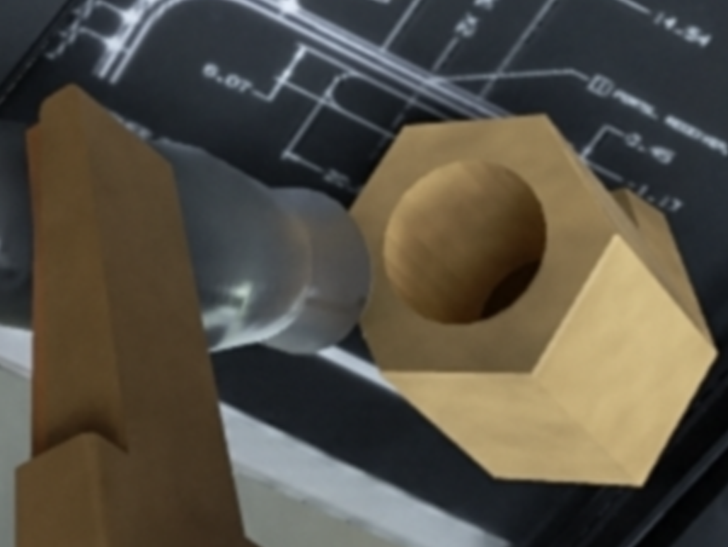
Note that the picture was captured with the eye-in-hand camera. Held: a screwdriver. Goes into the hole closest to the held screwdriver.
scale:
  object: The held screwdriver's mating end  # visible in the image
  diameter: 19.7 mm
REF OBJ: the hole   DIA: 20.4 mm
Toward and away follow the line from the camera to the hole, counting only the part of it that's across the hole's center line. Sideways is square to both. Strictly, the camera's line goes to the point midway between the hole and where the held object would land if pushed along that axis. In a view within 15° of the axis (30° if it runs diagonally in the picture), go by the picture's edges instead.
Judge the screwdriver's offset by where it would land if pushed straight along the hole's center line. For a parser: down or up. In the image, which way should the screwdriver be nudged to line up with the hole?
up
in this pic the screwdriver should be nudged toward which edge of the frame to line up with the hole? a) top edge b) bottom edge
a
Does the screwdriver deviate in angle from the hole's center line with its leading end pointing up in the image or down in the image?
Up
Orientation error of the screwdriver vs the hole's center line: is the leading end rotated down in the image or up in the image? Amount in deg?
Up, 14.3°
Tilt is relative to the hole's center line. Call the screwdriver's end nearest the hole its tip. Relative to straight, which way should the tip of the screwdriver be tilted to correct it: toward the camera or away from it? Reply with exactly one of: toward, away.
toward
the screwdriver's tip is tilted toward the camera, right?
no
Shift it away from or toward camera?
Toward
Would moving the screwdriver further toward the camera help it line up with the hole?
Yes
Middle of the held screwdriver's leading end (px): (315, 272)
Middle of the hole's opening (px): (462, 240)
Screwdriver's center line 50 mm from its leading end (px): (76, 235)
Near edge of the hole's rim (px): (523, 294)
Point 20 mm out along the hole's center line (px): (387, 160)
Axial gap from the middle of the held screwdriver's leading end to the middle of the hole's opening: 5.1 mm
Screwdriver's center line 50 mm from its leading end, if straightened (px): (87, 63)
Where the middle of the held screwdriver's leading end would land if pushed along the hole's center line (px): (334, 290)
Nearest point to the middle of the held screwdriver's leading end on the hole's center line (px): (444, 220)
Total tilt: 20.4°
